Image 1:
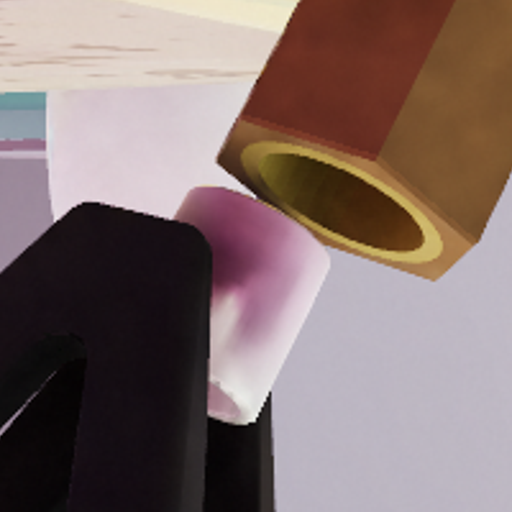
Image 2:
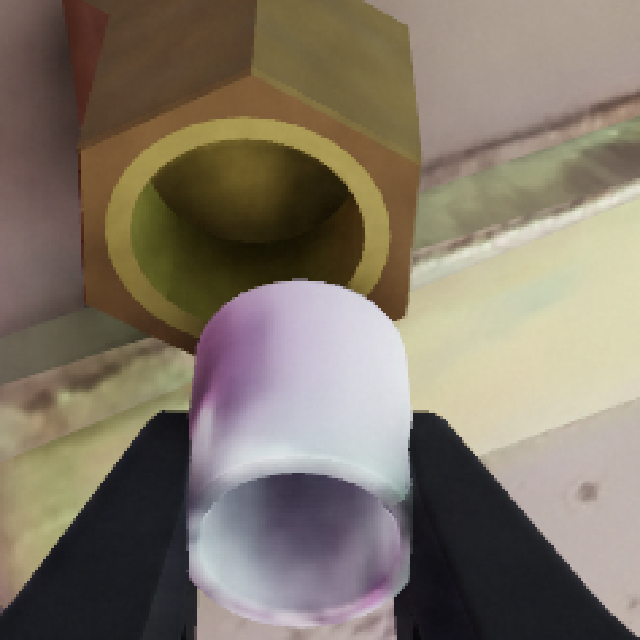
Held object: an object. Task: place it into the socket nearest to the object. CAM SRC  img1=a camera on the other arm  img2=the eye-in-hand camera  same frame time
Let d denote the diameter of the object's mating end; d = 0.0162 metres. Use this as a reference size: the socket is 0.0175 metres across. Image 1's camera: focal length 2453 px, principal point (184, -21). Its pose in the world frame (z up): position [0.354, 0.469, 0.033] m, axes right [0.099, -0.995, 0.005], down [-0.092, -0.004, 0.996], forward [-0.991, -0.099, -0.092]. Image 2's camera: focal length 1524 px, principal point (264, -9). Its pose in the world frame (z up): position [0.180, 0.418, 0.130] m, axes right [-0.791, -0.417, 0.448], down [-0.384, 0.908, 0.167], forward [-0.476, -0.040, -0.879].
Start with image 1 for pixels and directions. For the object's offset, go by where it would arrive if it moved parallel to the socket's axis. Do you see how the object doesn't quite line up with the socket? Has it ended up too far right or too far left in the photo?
It's ended up too far left.

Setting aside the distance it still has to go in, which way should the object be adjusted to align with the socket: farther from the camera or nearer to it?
Nearer

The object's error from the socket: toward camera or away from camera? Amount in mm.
Away from camera, 8 mm.

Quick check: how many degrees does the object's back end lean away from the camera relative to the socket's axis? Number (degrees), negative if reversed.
+0.7
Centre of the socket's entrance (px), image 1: (340, 203)
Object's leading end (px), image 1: (260, 227)
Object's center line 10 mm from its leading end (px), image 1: (213, 314)
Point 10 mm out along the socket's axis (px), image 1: (295, 292)
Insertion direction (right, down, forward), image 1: [0.45, -0.81, 0.38]
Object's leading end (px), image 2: (300, 359)
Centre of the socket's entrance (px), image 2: (247, 236)
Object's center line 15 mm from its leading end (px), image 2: (299, 515)
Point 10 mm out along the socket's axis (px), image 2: (241, 326)
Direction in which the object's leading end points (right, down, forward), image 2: [0.03, -0.49, 0.87]
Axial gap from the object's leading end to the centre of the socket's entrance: 3 mm
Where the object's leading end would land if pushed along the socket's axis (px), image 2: (301, 329)
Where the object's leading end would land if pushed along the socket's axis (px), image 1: (274, 198)
